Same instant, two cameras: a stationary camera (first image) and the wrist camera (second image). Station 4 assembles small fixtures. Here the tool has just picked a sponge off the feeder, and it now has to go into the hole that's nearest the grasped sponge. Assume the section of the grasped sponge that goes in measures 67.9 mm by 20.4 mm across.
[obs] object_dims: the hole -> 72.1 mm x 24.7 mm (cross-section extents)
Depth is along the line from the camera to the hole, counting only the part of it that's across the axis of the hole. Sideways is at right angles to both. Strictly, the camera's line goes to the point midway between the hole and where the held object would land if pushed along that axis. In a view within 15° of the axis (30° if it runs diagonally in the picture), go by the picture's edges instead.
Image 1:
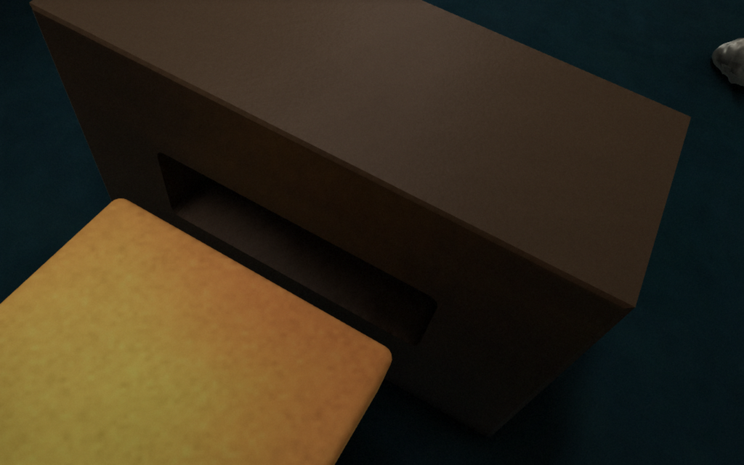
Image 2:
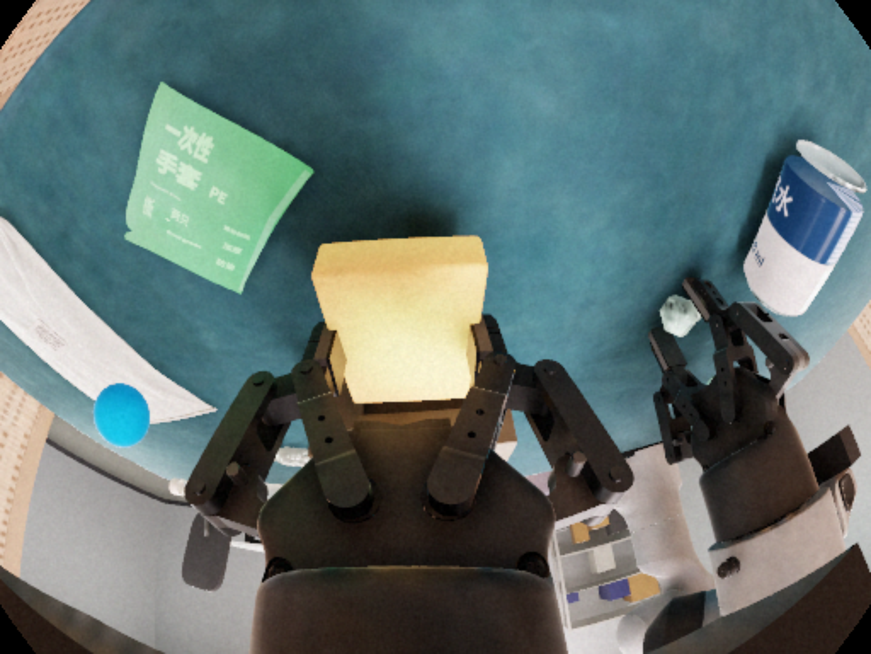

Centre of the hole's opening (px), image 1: (289, 251)
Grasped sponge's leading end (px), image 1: (253, 289)
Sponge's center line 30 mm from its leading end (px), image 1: (160, 409)
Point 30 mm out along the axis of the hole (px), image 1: (208, 356)
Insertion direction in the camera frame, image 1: [0.47, -0.69, 0.54]
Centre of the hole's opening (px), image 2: (410, 394)
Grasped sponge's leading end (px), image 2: (410, 387)
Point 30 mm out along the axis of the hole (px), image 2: (407, 368)
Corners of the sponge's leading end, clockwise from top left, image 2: (355, 375), (464, 369), (468, 398), (353, 404)
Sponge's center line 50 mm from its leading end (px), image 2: (403, 334)
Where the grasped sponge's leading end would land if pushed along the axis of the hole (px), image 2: (411, 397)
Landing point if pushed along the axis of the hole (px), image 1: (287, 245)
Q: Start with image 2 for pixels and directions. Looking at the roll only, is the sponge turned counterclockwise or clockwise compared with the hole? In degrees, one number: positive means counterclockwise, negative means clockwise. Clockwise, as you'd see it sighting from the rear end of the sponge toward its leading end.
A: -1
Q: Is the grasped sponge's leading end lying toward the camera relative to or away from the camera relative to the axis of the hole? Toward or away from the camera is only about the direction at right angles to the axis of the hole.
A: Toward
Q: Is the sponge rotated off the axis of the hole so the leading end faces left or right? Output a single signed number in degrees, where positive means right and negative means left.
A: 0
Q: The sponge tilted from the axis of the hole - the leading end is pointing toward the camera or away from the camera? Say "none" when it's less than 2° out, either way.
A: none
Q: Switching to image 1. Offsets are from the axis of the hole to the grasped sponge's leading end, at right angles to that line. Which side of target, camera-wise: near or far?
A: Near.
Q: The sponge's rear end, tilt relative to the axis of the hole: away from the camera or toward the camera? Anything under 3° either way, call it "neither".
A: neither
